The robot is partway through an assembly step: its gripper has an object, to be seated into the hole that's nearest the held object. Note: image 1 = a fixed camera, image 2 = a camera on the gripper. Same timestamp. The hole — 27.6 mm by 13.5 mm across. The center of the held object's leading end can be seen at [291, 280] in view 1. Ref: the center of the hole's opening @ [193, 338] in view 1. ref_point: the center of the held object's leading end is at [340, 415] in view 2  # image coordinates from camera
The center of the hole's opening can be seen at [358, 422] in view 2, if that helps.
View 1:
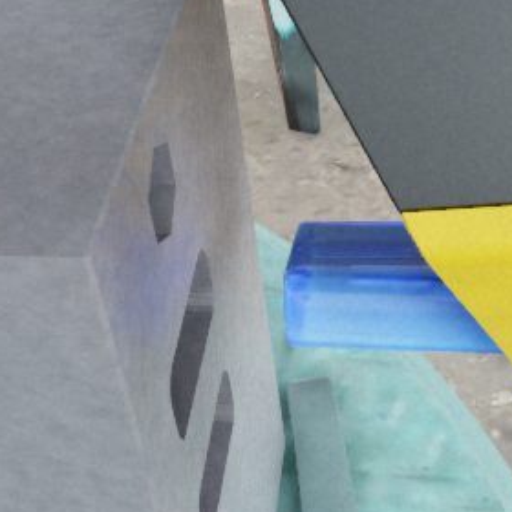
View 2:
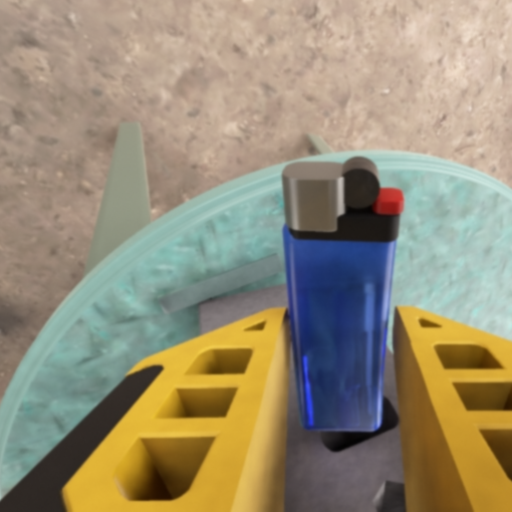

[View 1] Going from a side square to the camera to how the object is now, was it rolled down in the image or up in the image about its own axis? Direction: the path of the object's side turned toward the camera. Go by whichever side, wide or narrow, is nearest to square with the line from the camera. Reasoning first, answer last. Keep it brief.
Across its leading end, its midline runs from [288, 242] to [294, 318]
Square to the camera, that would run from [290, 240] to [292, 321]
So it's rolled about 19° down in the image
So: Down
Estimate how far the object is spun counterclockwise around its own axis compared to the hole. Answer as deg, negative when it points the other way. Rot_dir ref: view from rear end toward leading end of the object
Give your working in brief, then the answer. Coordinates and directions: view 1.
Across its leading end, its midline runs from [288, 242] to [294, 318]
Matched to the hole, that would run from [287, 250] to [295, 309]
So it's rolled about 25° clockwise
So: -25
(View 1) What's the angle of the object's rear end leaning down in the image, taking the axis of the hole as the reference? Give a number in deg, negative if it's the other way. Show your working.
Leading end at [291, 280]
10 mm back along its center line: [369, 280]
If it were straight, that would be at [369, 283]
The difference has a component of 2.2 px up in the image
At about 7.55 px/mm, that's 2.2 / 7.55 = 0.3 mm
Its rear end leans asin(0.3 / 10) = 2° that way, so its leading end points down in the image
So: -2
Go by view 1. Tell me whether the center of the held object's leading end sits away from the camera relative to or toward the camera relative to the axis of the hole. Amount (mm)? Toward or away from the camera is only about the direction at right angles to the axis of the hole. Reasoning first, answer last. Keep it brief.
View 1: leading end at [291, 280], hole at [193, 338]
View 2: leading end at [340, 415], hole at [358, 422]
Let g be the gap along the axis, d the offset away from view 1's camera, and s the offset downward in view 1
s ≈ -8.4 mm
In view 1 it looks 13.0 mm out along the axis: 0.98 g + 0.22 d + 0.01 s = 13.0
In view 2 it looks -5.7 mm across the axis (right is positive): -0.95 d + 0.31 s = -5.7
Solving: g = 12.6 mm, d = 3.3 mm
So: 3.3 mm away
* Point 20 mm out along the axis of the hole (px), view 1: [345, 346]
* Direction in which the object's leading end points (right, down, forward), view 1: [-0.92, 0.03, 0.40]
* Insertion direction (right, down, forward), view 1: [-0.92, 0.00, 0.40]
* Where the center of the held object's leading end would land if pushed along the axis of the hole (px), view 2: [339, 440]
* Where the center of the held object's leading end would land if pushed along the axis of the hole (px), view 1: [199, 278]
